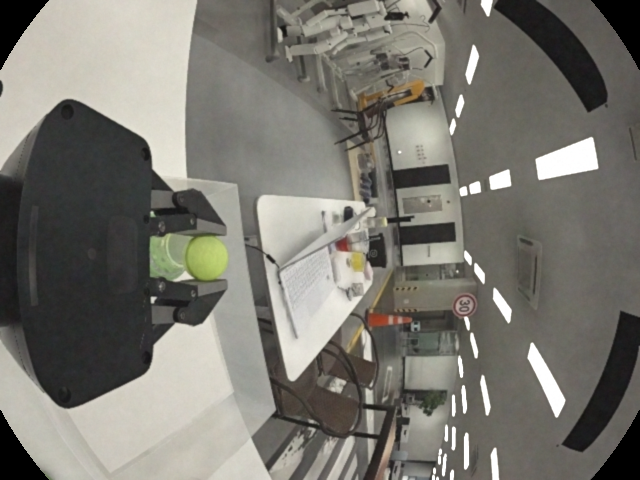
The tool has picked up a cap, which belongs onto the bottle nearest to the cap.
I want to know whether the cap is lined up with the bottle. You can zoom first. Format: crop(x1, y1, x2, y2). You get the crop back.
crop(140, 190, 260, 310)
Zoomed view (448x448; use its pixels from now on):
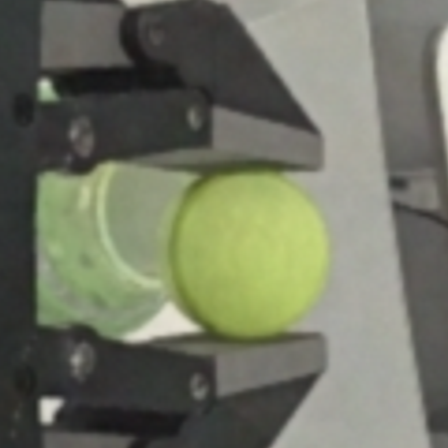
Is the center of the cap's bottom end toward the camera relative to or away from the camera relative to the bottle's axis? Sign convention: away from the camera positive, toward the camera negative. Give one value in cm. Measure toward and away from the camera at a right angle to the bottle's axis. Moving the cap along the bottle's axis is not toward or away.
0.28
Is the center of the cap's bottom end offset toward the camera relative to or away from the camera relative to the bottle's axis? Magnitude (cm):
0.28 cm away
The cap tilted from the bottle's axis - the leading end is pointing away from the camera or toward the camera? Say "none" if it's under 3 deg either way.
Away
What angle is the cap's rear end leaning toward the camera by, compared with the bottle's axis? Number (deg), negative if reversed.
24
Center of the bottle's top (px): [191, 208]
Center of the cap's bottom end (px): [234, 253]
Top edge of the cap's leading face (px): [228, 169]
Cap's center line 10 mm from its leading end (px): [249, 252]
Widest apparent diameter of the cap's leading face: 167 px
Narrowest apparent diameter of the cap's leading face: 154 px
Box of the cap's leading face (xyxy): [155, 169, 309, 336]
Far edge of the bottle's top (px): [242, 205]
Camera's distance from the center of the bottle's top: 17.9 cm
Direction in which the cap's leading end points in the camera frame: [-0.68, 0.07, 0.73]
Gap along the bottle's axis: 0.86 cm
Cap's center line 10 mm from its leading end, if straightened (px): [269, 251]
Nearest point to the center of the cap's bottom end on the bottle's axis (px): [218, 205]
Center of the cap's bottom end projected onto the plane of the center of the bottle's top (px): [206, 254]
